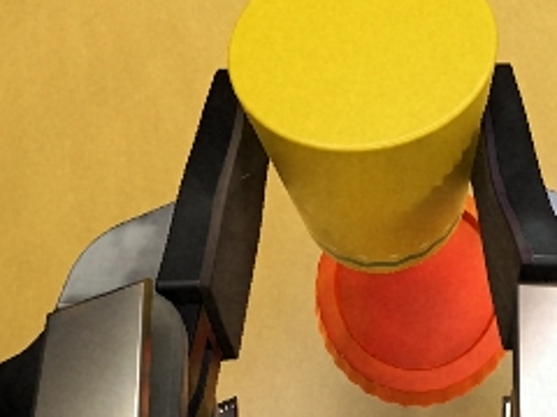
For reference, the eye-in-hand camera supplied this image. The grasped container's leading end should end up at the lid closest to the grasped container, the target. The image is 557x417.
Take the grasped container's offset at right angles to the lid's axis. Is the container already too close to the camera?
No
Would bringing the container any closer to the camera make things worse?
No
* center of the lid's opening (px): (417, 273)
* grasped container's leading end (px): (384, 188)
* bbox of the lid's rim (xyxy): [335, 195, 500, 368]
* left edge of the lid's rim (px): (334, 279)
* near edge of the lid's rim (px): (424, 368)
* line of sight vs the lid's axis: 21°
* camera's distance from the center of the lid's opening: 16.4 cm
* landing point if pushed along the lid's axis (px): (389, 252)
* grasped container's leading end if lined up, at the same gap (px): (416, 211)
